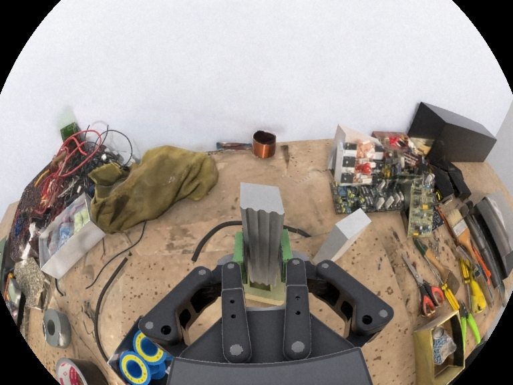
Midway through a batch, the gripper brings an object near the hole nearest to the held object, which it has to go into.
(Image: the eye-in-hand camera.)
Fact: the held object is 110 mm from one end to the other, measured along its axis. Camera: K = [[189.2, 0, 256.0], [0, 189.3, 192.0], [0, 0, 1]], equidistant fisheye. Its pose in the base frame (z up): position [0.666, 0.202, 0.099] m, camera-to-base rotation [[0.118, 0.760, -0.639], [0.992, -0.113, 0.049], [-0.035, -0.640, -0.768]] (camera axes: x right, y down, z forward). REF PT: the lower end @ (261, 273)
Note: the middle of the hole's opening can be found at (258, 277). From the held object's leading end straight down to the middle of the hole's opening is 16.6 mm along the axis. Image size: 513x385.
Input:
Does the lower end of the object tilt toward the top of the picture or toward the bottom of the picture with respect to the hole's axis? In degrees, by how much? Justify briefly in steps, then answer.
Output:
Lower end at (261, 273)
50 mm back along its center line: (261, 248)
If it were straight, that would be at (261, 258)
The difference has a component of 10.4 px toward the top of the picture
At about 1.04 px/mm, that's 10.4 / 1.04 = 10.0 mm
Its rear end leans asin(10.0 / 50) = 12° that way, so its lower end points toward the bottom of the picture
=> 12° down

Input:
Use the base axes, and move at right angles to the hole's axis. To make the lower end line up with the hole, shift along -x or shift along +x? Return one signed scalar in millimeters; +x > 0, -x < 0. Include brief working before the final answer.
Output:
Move right ≈ -3.7 mm, along [0.12, 0.99, 0.00]
Move toward the bottom of the picture ≈ 0.4 mm, along [0.99, -0.12, 0.00]
x: -3.7 × 0.12 + 0.4 × 0.99 = 0.0 mm
=> 0.0

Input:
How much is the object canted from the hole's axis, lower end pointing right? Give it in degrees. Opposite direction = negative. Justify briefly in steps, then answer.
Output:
Lower end at (261, 273)
50 mm back along its center line: (261, 248)
If it were straight, that would be at (261, 258)
The difference has a component of 0.1 px right
At about 1.13 px/mm, that's 0.1 / 1.13 = 0.1 mm
Its rear end leans asin(0.1 / 50) = 0° that way
=> 0

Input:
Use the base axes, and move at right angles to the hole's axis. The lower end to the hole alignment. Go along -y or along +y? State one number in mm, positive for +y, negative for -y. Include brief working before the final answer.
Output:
Move right ≈ -3.7 mm, along [0.12, 0.99, 0.00]
Move toward the bottom of the picture ≈ 0.4 mm, along [0.99, -0.12, 0.00]
y: -3.7 × 0.99 + 0.4 × -0.12 = -3.7 mm
=> -3.7

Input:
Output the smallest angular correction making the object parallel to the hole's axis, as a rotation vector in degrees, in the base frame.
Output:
[1, 12, 0]

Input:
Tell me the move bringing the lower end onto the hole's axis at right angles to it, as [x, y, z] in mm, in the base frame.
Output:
[0.0, -3.7, 0.0]

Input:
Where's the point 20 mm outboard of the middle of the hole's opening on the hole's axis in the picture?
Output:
(258, 272)

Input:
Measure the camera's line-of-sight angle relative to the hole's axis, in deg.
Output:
14

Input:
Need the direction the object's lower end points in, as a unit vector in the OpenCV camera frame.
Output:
[0.03, 0.78, 0.62]

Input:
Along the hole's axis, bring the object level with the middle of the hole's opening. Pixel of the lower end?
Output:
(262, 276)
